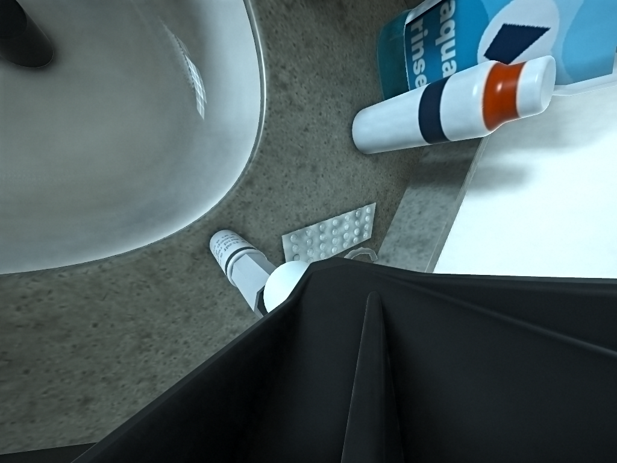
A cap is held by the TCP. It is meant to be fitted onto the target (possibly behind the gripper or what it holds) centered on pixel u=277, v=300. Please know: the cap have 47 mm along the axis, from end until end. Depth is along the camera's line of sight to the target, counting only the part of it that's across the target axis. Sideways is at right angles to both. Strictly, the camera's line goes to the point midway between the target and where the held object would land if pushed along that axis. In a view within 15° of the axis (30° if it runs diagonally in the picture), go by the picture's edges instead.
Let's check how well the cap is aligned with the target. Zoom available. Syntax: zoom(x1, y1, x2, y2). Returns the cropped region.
zoom(220, 220, 340, 340)
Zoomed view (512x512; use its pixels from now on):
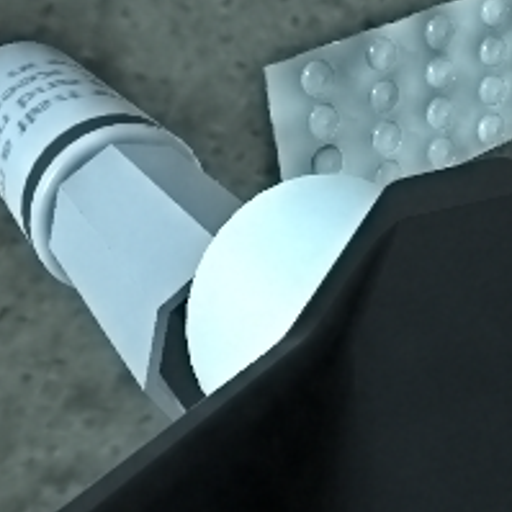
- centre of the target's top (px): (245, 341)
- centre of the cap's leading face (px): (306, 297)
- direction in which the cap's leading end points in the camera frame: [-0.49, -0.10, 0.86]
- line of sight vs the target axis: 37°
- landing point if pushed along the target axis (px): (290, 283)

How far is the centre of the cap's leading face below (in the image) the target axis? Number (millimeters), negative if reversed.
-8

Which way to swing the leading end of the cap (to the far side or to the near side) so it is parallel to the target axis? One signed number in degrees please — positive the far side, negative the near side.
-6

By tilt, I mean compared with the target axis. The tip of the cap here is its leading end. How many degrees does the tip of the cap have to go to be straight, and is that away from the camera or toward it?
6°, toward the camera
